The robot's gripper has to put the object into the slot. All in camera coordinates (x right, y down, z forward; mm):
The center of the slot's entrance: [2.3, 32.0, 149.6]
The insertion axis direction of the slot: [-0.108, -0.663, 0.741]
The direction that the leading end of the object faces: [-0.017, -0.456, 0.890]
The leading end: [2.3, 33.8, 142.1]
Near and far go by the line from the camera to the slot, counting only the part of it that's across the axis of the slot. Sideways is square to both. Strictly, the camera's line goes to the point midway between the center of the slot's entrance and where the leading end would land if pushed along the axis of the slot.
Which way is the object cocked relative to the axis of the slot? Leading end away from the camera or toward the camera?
away
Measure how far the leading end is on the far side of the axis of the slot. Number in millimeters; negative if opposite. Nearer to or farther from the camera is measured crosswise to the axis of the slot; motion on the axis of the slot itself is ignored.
-3.7
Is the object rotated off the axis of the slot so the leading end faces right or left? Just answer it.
right
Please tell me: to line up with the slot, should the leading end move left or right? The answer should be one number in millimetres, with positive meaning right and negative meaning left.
0.4
